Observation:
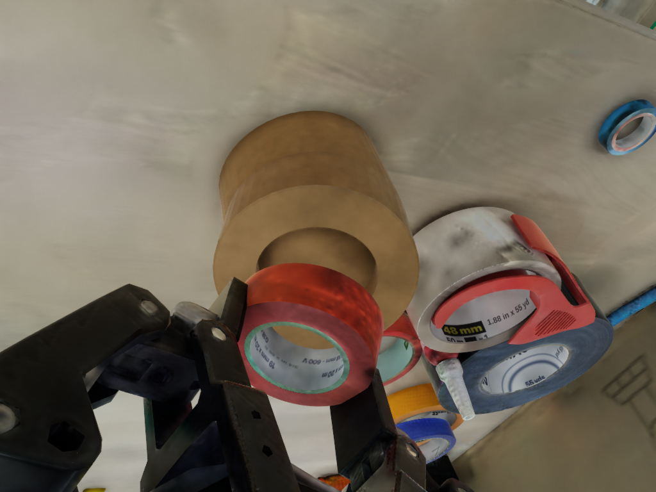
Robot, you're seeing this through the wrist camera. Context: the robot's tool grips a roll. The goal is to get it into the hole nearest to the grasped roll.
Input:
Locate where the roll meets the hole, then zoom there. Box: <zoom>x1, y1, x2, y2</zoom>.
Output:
<zoom>110, 80, 480, 450</zoom>
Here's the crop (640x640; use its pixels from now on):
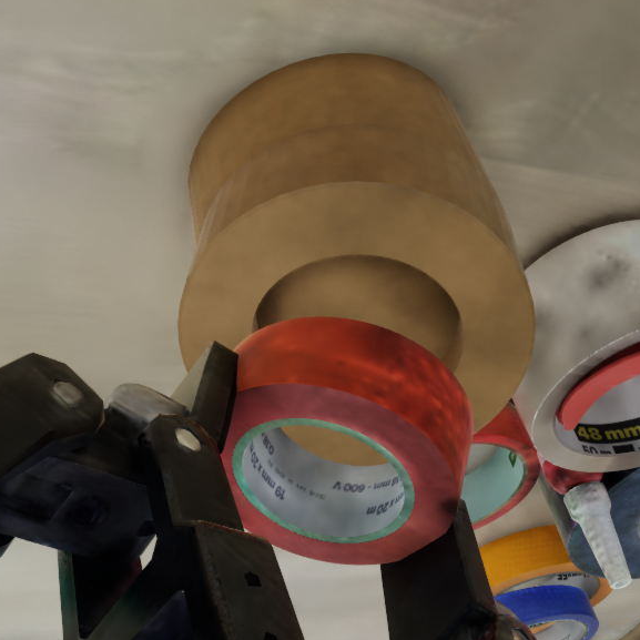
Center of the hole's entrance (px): (357, 343)
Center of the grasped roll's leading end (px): (345, 411)
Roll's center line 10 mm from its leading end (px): (335, 447)
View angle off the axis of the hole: 37°
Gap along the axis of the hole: 39.8 mm
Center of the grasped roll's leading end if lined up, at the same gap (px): (357, 454)
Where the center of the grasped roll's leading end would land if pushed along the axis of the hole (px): (347, 303)
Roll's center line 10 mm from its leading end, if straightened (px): (345, 445)

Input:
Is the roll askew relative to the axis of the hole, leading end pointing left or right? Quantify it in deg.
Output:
Right, 12°

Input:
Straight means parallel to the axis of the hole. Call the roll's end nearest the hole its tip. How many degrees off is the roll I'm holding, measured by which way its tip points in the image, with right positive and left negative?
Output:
12°

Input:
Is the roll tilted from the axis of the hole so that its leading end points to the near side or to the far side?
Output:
Near side

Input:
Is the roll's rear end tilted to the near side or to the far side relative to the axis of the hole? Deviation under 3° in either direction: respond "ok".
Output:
Far side

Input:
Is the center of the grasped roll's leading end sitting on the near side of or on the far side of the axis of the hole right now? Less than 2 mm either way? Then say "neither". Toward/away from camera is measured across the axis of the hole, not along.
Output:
Near side

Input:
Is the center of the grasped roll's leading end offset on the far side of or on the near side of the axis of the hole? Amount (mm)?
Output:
Near side, 12.2 mm

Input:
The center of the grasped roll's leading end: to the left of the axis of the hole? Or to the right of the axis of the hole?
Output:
Left

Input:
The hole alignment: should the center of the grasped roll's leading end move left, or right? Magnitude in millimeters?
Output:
Right, 2.6 mm
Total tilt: 12°
